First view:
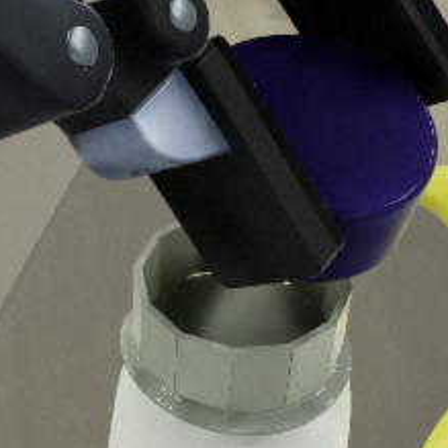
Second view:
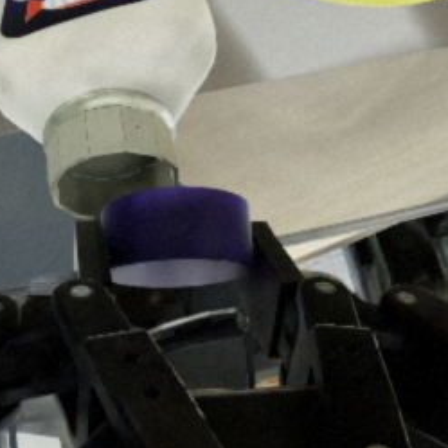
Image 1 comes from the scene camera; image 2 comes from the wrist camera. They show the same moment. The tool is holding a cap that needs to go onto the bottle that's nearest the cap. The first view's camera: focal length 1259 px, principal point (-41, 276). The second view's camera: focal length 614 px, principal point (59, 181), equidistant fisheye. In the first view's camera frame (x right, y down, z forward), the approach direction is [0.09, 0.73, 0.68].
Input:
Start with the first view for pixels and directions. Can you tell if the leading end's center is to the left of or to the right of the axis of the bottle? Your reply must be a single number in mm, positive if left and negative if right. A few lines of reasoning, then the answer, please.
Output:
Leading end at (283, 187), bottle at (241, 276)
Gap along the axis ≈ 8.7 mm
Pushed straight on, it lands at (279, 225)
Its miss has a component of 32.1 px right
Scale that way ≈ 5.92 px/mm
Offset = 32.1 / 5.92 = 5.4 mm
Answer: -5.4
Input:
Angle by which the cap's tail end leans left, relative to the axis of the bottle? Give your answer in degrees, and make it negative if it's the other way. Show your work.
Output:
Leading end at (283, 187)
10 mm back along its center line: (300, 149)
If it were straight, that would be at (289, 140)
The difference has a component of 12.3 px right
At about 6.2 px/mm, that's 12.3 / 6.2 = 2.0 mm
Its tail end leans asin(2.0 / 10) = 12° that way, so its leading end points left
Answer: -12
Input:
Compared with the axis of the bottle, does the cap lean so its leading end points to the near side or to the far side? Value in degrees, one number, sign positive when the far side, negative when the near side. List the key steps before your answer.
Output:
Leading end at (283, 187)
10 mm back along its center line: (300, 149)
If it were straight, that would be at (289, 140)
The difference has a component of 5.9 px to the near side
At about 3.66 px/mm, that's 5.9 / 3.66 = 1.6 mm
Its tail end leans asin(1.6 / 10) = 9° that way, so its leading end points to the far side
Answer: 9
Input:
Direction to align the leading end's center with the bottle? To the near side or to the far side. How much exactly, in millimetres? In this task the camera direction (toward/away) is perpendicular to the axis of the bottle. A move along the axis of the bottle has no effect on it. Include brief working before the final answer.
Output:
The first view: leading end at (283, 187), bottle at (241, 276)
The second view: leading end at (174, 210), bottle at (115, 188)
Let g be the gap along the axis, d the offset away from the first view's camera, and s the offset to the right in the first view
s ≈ 5.4 mm
In the first view it looks 15.9 mm out along the axis: 0.73 g + 0.68 d - 0.01 s = 15.9
In the second view it looks 15.1 mm across the axis (right is positive): 0.96 d + 0.28 s = 15.1
Solving: g = 8.7 mm, d = 14.2 mm
Answer: near side, 14.2 mm
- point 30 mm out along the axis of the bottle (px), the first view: (254, 134)
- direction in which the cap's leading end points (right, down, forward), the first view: [-0.07, 0.57, 0.82]
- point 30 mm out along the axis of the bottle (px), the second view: (127, 288)
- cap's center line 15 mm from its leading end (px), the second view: (176, 265)
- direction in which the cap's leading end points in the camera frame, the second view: [0.01, -0.94, 0.33]
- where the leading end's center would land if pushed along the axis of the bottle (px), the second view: (169, 183)
